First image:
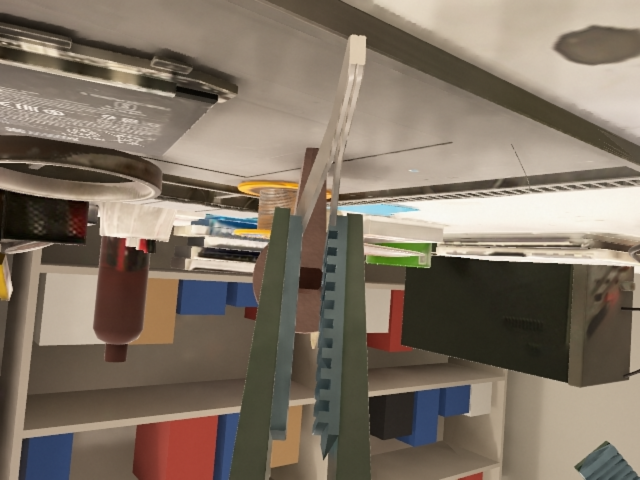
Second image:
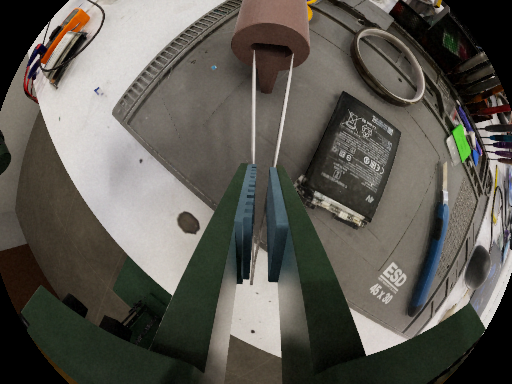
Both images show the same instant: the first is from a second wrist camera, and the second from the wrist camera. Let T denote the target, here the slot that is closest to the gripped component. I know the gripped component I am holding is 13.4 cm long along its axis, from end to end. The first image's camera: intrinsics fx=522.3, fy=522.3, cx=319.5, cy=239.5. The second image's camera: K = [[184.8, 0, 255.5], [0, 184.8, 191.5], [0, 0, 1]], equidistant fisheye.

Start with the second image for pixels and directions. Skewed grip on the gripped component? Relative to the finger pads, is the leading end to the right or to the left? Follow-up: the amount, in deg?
2° right

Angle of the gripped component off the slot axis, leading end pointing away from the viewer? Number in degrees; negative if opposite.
-16

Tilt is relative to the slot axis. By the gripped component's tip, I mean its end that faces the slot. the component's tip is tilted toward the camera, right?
yes

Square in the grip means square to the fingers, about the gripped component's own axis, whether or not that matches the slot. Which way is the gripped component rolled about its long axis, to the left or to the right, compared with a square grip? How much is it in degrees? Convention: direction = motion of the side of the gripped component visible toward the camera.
1° left

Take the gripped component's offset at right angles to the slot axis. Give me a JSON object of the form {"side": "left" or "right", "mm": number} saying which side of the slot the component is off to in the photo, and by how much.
{"side": "right", "mm": 1.8}

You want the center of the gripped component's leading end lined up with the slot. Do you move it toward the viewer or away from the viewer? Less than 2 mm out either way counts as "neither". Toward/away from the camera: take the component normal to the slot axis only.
Away

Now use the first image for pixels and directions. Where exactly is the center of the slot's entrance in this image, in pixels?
(305,280)

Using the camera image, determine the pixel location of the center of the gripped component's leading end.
(300,287)

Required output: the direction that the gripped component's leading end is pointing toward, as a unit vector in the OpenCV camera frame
[-0.09, 0.31, 0.95]

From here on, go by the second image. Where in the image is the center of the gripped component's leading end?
(273,51)

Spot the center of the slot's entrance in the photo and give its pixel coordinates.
(270,50)

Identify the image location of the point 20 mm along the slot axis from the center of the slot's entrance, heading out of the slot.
(267,80)

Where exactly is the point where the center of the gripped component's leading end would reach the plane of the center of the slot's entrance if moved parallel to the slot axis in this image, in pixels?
(274,47)

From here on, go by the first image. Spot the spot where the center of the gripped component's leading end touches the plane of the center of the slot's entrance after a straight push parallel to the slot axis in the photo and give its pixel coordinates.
(300,287)

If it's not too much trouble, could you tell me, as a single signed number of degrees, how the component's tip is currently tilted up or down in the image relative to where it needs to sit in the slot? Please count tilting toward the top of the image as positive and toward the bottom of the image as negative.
-16°

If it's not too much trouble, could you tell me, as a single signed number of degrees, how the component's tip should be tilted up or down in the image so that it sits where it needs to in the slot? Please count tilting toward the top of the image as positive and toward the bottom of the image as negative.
+16°

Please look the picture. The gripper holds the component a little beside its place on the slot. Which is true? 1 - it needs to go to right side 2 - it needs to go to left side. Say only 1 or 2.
1

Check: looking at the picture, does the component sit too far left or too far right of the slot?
Too far left
